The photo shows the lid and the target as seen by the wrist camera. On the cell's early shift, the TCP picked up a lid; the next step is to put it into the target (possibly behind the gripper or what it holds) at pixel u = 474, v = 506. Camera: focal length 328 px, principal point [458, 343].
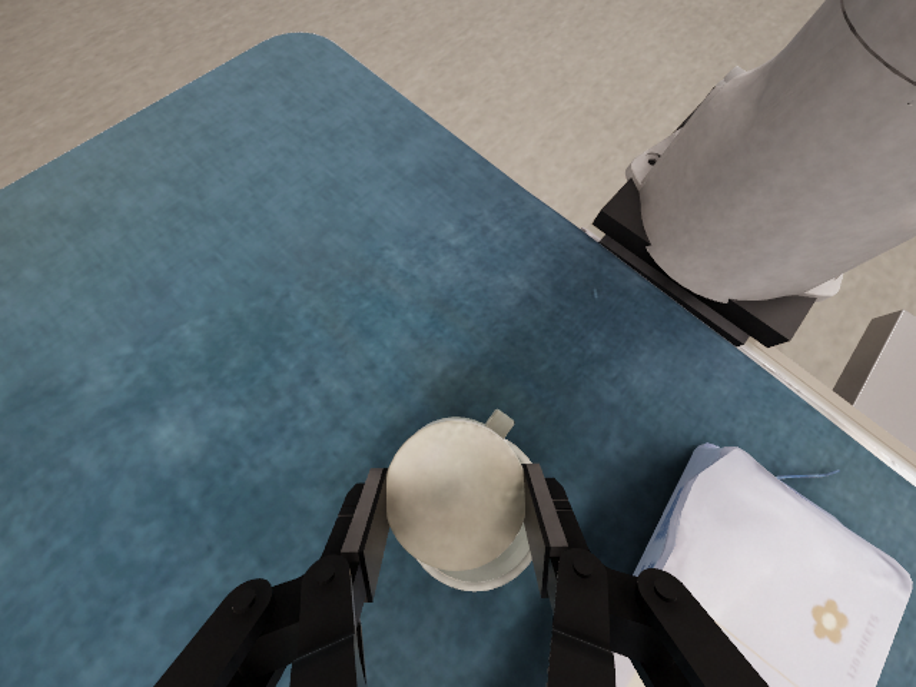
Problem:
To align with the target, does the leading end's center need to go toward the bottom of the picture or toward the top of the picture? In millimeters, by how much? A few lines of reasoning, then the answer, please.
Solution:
Leading end at [456, 479], target at [474, 506]
Gap along the axis ≈ 28.9 mm
Pushed straight in, it lands at [455, 473]
Its miss has a component of 32.3 px toward the top of the picture
Scale that way ≈ 2.13 px/mm
Offset = 32.3 / 2.13 = 15.2 mm
Answer: down, 15.2 mm

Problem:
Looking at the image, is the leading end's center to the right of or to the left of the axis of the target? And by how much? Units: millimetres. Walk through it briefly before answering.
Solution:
Leading end at [456, 479], target at [474, 506]
Gap along the axis ≈ 28.9 mm
Pushed straight in, it lands at [455, 473]
Its miss has a component of 18.7 px left
Scale that way ≈ 1.96 px/mm
Offset = 18.7 / 1.96 = 9.5 mm
Answer: left, 9.5 mm

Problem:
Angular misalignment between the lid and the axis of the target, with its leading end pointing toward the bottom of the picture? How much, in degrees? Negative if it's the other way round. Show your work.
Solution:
Leading end at [456, 479]
10 mm back along its center line: [455, 487]
If it were straight, that would be at [456, 481]
The difference has a component of 5.4 px toward the bottom of the picture
At about 2.69 px/mm, that's 5.4 / 2.69 = 2.0 mm
Its tail end leans asin(2.0 / 10) = 12° that way, so its leading end points toward the top of the picture
Answer: -12
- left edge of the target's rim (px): [406, 506]
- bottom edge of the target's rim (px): [475, 585]
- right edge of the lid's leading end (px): [517, 479]
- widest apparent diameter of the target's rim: 148 px
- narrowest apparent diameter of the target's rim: 133 px
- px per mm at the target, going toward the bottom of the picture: 2.2
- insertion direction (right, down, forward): [-0.02, 0.30, 0.95]
